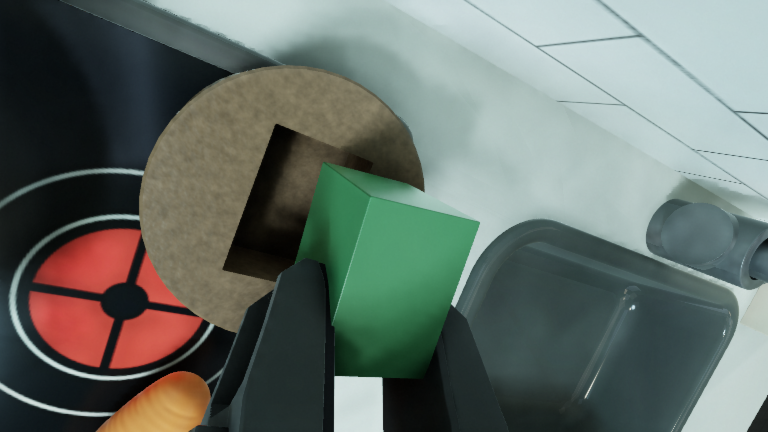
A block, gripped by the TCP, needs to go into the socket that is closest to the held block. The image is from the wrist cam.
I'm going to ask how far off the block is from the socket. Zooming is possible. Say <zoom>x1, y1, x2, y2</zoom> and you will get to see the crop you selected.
<zoom>150, 0, 560, 410</zoom>
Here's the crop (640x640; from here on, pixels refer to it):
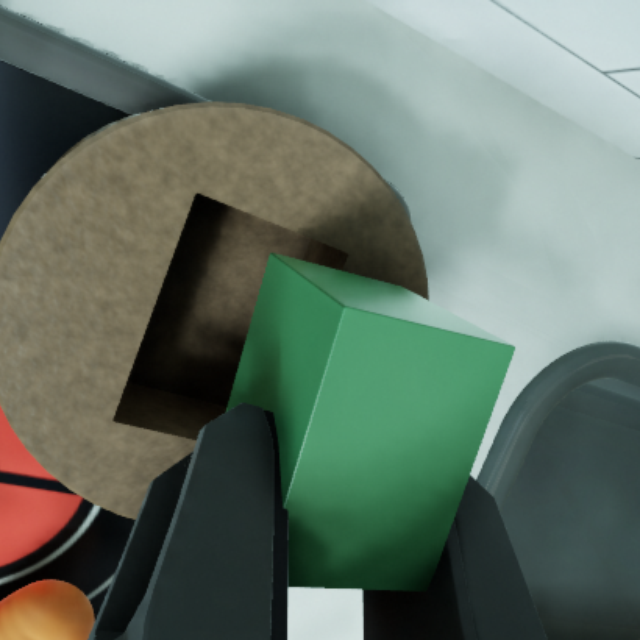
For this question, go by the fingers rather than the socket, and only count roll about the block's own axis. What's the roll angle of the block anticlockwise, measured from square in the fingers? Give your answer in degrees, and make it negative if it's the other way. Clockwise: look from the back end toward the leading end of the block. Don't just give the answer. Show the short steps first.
Across its leading end, its midline runs from [280, 466] to [339, 270]
Square in the fingers, that would run from [268, 464] to [352, 274]
So it's rolled about 7° anticlockwise
Answer: 7
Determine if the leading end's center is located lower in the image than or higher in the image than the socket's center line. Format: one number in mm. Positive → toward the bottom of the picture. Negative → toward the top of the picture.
7.8
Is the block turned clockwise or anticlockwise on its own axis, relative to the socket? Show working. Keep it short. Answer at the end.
Across its leading end, its midline runs from [280, 466] to [339, 270]
Matched to the socket, that would run from [271, 465] to [349, 273]
So it's rolled about 6° anticlockwise
Answer: Anticlockwise
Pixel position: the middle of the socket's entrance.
[234, 334]
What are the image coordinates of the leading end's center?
[309, 371]
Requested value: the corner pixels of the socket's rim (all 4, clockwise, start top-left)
[196, 192], [349, 253], [267, 456], [112, 421]
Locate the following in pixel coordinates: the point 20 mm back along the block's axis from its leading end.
[347, 414]
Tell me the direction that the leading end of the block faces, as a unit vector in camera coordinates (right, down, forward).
[-0.37, -0.29, 0.88]
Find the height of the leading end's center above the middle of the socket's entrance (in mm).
2.0 mm
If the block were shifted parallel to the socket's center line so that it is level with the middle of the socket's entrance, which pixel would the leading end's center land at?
[306, 367]
